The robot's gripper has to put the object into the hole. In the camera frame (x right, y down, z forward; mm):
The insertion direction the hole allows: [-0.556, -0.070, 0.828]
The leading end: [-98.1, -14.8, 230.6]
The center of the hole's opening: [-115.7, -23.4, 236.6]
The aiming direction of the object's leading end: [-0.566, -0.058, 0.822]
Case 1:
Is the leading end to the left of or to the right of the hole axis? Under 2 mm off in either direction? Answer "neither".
right
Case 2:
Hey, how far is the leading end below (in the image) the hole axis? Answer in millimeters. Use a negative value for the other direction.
8.1
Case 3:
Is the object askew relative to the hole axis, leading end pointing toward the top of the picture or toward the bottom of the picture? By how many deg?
down, 1 deg
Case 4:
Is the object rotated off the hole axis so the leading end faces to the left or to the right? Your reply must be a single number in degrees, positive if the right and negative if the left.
-1
